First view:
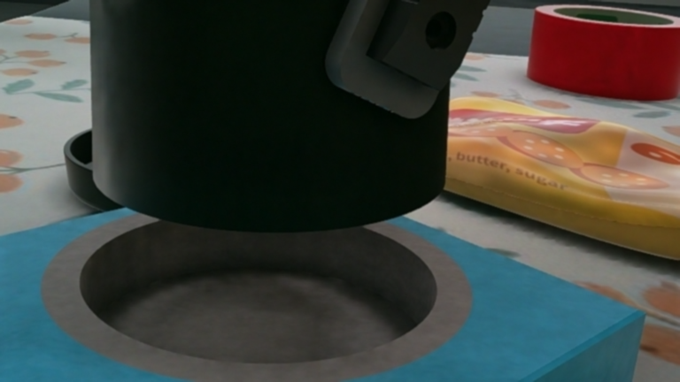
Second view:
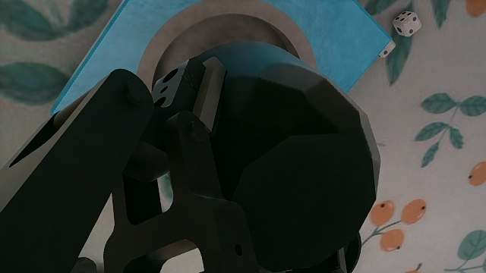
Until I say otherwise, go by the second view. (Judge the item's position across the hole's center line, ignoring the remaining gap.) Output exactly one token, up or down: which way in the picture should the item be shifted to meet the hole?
up
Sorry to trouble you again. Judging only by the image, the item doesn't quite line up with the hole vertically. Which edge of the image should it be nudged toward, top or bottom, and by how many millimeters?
Top, 7.8 mm
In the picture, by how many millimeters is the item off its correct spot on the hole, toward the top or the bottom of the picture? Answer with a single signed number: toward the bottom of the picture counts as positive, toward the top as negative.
+7.8 mm
